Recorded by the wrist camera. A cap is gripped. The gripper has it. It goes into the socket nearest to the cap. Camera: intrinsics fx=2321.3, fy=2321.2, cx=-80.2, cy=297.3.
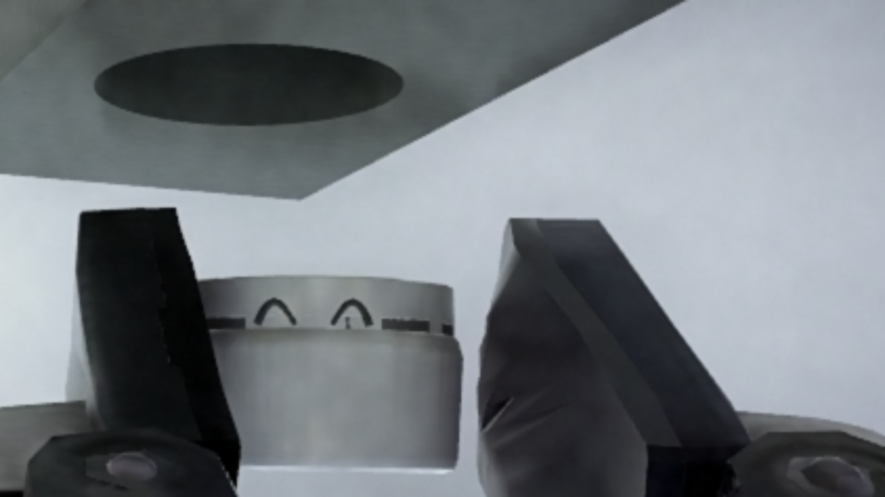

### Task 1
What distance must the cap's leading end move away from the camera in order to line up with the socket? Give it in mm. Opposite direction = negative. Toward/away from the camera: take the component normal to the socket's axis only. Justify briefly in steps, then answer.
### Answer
Leading end at (310, 286), socket at (247, 87)
Gap along the axis ≈ 15.5 mm
Pushed straight in, it lands at (311, 84)
Its miss has a component of 2.2 px closer to the camera
Scale that way ≈ 3.53 px/mm
Offset = 2.2 / 3.53 = 0.6 mm
Final answer: 0.6
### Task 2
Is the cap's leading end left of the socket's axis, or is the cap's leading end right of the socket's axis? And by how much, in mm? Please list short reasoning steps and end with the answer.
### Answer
Leading end at (310, 286), socket at (247, 87)
Gap along the axis ≈ 15.5 mm
Pushed straight in, it lands at (311, 84)
Its miss has a component of 63.8 px right
Scale that way ≈ 13.4 px/mm
Offset = 63.8 / 13.4 = 4.8 mm
Final answer: 4.8 mm right
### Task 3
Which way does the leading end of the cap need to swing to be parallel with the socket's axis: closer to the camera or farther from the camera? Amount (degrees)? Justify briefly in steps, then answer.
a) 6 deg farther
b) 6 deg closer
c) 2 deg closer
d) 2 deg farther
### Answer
If it were straight, the cap would be seen about 79° from end-on
It's seen about 85° from end-on
Its back end leans 85 - 79 = 6° farther from the camera, so its leading end points closer to the camera
Final answer: a
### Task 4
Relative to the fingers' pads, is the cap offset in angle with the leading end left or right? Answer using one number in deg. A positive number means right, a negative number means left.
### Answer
1
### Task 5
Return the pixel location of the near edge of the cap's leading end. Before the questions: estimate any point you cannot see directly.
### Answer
(312, 275)
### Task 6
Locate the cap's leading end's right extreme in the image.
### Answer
(453, 287)
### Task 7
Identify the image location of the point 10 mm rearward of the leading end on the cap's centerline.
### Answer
(309, 421)
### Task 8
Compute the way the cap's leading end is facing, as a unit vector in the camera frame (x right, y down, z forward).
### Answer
[0.02, -1.00, 0.07]
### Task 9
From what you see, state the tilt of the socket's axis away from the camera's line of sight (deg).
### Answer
75
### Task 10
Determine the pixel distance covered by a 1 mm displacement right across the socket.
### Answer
13.3
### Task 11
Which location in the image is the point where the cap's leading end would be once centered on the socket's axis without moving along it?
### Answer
(245, 287)
